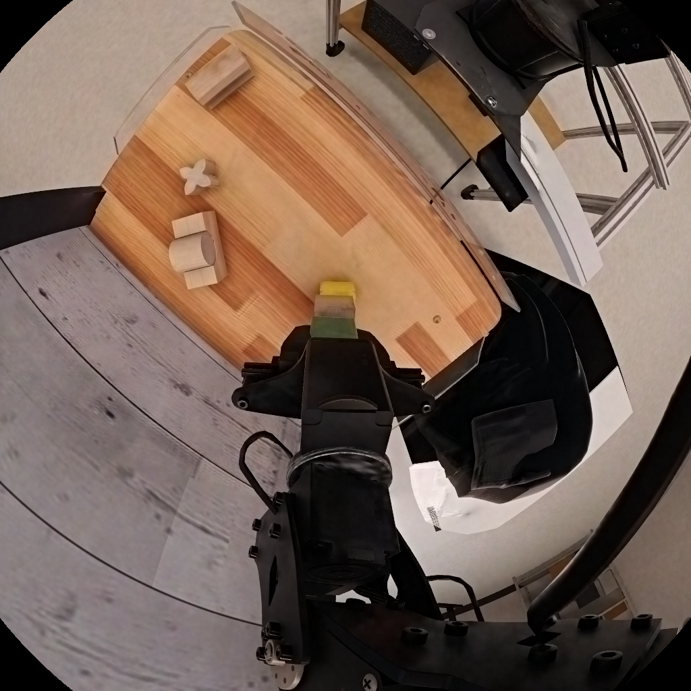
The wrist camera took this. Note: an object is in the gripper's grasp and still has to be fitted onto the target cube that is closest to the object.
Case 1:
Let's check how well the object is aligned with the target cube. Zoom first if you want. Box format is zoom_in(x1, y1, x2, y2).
zoom_in(280, 280, 380, 380)
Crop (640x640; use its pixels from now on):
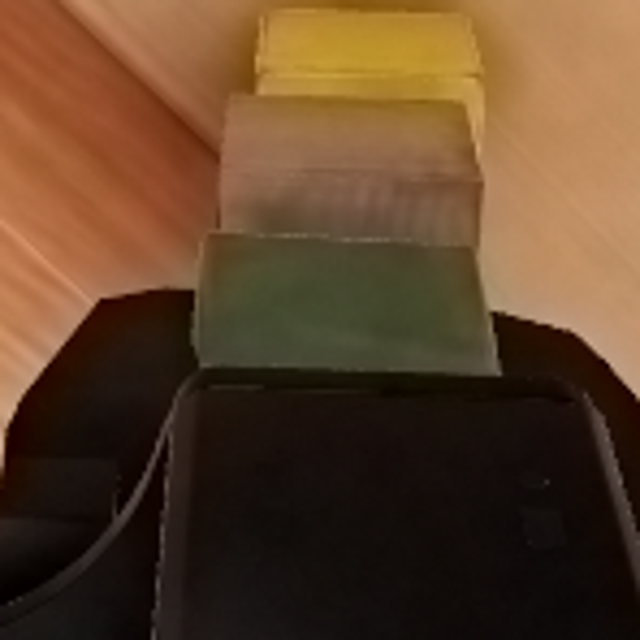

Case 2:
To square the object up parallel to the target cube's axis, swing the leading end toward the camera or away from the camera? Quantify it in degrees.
5° away

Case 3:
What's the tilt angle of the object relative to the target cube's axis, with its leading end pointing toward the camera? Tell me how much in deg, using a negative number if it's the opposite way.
+5

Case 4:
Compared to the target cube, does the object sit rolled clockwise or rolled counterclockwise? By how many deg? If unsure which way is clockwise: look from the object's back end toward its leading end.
1° clockwise
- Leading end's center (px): (330, 355)
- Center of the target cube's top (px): (346, 295)
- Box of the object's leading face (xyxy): [191, 226, 479, 475]
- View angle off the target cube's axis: 23°
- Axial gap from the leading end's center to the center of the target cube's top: 16.4 mm
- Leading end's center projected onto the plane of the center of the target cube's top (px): (329, 295)
